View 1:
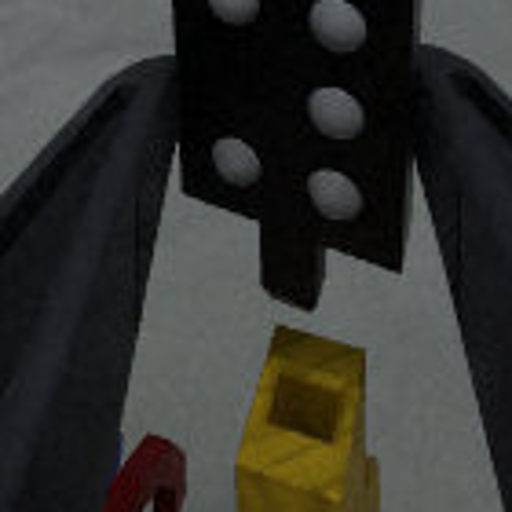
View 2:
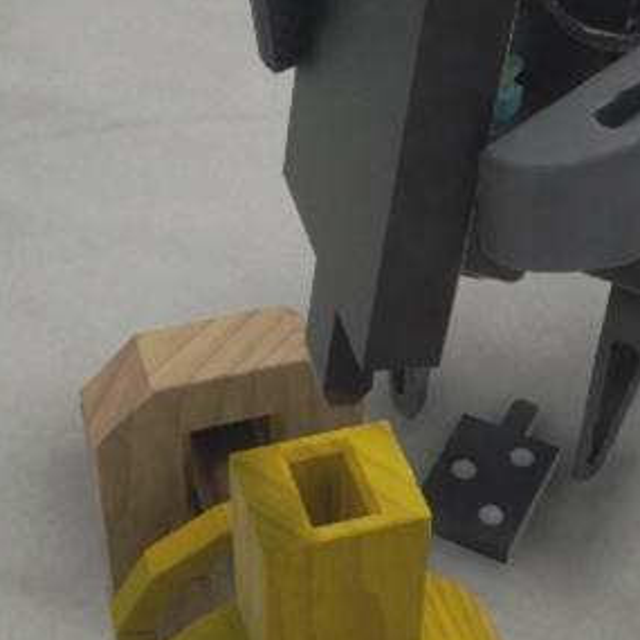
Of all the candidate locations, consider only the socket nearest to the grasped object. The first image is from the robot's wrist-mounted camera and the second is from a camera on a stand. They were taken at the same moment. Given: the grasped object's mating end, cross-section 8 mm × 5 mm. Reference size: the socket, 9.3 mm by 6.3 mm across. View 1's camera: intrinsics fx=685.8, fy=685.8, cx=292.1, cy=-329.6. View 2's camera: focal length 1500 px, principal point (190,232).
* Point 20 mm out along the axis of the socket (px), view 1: (304,269)
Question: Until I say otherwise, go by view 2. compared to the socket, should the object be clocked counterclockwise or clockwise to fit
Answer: counterclockwise
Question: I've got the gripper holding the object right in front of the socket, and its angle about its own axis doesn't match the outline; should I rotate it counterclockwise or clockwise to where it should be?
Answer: Rotate it 4° counterclockwise.
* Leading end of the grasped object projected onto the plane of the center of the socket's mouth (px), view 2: (332,493)
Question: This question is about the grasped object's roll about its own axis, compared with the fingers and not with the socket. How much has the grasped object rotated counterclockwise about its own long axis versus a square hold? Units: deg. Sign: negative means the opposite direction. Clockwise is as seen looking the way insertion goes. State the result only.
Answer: -21
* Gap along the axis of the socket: 15.8 mm
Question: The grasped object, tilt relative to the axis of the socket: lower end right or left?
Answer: Left
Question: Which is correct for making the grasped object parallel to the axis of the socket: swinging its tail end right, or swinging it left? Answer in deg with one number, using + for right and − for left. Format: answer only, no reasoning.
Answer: -6
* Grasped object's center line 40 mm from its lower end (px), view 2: (394,19)
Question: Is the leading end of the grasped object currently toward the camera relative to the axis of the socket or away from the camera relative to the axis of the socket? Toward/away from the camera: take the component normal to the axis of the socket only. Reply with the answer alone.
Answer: Toward
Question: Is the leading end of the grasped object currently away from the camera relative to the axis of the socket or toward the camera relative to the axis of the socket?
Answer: Toward
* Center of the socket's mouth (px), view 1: (304,400)
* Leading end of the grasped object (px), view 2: (334,386)
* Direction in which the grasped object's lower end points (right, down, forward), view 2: [-0.07, 0.81, 0.58]
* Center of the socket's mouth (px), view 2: (327,482)
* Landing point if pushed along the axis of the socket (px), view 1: (294,397)
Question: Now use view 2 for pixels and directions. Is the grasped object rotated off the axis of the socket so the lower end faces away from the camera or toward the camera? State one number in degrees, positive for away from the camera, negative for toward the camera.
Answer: -4
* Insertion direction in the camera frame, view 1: [0.00, 1.00, 0.10]
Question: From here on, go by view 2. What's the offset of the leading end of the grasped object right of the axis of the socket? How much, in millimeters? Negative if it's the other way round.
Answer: 0.5
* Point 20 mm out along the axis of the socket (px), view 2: (329,345)
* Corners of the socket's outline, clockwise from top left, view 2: (282,454), (345,441), (375,511), (309,526)
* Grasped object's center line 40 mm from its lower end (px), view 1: (293,48)
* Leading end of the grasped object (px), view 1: (293,294)
